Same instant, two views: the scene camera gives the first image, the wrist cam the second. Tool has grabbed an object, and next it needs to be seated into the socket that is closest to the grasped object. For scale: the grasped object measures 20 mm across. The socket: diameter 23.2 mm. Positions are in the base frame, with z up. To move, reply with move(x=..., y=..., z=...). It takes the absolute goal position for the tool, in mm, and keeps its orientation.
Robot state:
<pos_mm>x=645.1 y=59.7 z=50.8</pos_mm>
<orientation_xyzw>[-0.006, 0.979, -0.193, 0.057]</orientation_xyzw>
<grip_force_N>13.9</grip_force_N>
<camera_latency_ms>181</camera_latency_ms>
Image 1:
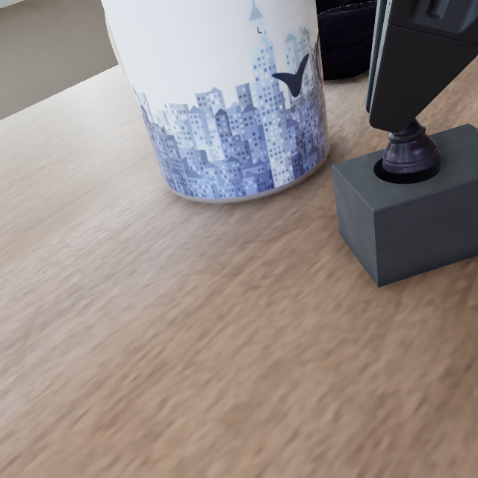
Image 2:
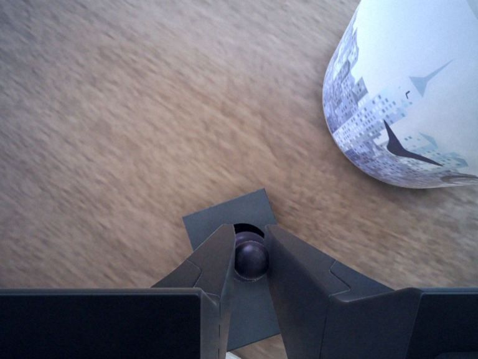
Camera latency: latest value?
181 ms
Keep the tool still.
move(x=645.1, y=59.7, z=50.8)
